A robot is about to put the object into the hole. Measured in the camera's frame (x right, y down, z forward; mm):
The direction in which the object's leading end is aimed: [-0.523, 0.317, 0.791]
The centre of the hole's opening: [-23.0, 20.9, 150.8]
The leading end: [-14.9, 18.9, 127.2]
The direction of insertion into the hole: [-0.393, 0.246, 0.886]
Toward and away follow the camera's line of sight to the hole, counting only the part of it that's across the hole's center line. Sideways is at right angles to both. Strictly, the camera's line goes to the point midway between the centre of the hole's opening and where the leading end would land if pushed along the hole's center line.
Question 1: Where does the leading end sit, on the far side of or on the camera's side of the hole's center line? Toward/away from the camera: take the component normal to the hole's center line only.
Camera's side

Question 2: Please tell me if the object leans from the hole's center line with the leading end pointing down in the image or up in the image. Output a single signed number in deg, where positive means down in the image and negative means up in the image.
1

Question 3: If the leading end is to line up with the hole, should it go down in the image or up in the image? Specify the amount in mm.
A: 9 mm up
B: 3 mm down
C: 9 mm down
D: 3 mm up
D

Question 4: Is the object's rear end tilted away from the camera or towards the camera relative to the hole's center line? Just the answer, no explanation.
Away
